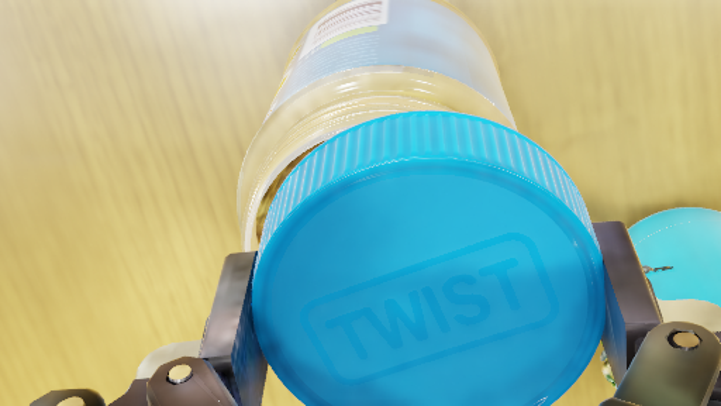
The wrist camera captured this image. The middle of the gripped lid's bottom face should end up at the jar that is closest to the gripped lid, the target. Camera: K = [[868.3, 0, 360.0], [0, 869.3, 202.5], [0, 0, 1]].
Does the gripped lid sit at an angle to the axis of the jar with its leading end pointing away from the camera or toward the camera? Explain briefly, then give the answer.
If it were straight, the gripped lid would be seen about 29° from end-on
It's seen about 34° from end-on
Its rear end leans 34 - 29 = 5° away from the camera, so its leading end points toward the camera
Answer: toward
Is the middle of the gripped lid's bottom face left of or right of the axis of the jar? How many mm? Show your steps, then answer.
Leading end at (425, 262), jar at (385, 256)
Gap along the axis ≈ 4.1 mm
Pushed straight on, it lands at (424, 253)
Its miss has a component of 39.3 px right
Scale that way ≈ 4.48 px/mm
Offset = 39.3 / 4.48 = 8.8 mm
Answer: right, 8.8 mm
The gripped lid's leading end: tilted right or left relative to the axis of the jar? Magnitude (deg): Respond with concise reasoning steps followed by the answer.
Leading end at (425, 262)
10 mm back along its center line: (426, 288)
If it were straight, that would be at (426, 285)
The difference has a component of 0.3 px right
At about 4.8 px/mm, that's 0.3 / 4.8 = 0.1 mm
Its rear end leans asin(0.1 / 10) = 1° that way, so its leading end points left
Answer: left, 1 degree
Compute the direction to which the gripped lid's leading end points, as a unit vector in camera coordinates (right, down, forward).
[0.03, -0.50, 0.87]
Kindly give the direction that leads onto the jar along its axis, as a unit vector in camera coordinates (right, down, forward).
[0.04, -0.42, 0.91]
